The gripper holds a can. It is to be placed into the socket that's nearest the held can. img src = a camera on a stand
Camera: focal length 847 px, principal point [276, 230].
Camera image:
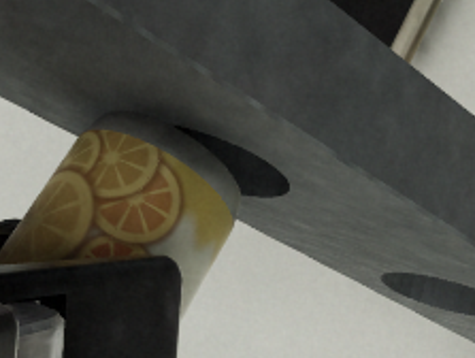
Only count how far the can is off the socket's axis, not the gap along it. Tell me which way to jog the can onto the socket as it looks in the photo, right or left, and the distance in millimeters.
Right, 6 millimeters
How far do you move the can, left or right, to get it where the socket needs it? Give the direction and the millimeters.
6 mm right
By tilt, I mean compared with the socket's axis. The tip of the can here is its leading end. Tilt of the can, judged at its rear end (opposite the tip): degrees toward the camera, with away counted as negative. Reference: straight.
10°
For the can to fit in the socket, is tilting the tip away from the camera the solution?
No
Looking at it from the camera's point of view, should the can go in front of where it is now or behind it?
behind
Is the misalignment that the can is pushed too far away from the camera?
No
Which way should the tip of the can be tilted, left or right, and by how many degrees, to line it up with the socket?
Left, 11 degrees
